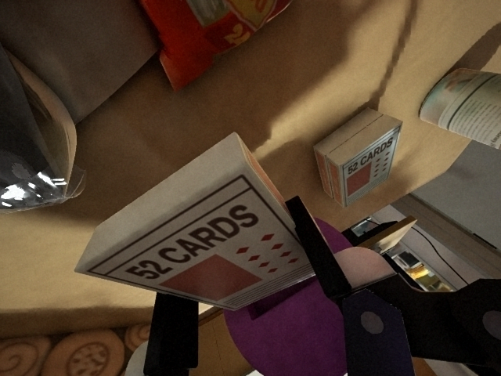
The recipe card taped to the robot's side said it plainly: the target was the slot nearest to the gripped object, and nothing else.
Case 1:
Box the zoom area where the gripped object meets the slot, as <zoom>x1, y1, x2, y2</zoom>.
<zoom>110, 66, 420, 376</zoom>
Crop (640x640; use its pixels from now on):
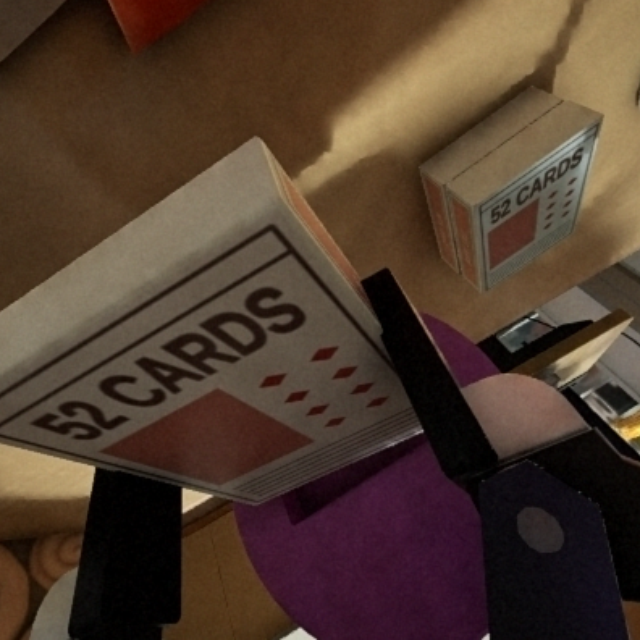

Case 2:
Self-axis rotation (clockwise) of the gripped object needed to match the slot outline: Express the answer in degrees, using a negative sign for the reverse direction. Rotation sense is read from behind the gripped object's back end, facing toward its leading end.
-8

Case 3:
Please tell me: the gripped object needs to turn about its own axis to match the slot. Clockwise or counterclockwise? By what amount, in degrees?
counterclockwise, 8 deg

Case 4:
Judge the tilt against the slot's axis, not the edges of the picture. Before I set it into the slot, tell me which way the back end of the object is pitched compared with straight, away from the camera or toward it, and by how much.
Away from the camera by 7°

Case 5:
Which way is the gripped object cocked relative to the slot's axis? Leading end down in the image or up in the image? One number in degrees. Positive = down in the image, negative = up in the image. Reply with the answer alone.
+4

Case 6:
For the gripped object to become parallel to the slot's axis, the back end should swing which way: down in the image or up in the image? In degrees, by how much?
down, 4 deg

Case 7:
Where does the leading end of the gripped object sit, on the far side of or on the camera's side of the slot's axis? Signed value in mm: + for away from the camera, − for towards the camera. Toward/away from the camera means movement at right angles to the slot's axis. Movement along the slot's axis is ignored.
-0.3

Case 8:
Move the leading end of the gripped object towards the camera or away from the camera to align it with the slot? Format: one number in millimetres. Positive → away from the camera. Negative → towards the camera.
+0.3
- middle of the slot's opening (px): (358, 443)
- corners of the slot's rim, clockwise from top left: (270, 464), (421, 365), (461, 419), (292, 527)
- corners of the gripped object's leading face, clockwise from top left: (247, 446), (421, 362), (452, 420), (254, 507)
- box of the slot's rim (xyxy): [270, 365, 461, 527]
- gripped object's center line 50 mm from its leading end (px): (242, 375)
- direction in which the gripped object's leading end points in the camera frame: [0.50, 0.58, 0.65]
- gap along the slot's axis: 23.1 mm
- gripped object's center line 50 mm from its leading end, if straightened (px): (258, 400)
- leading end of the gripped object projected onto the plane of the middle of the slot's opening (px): (359, 444)
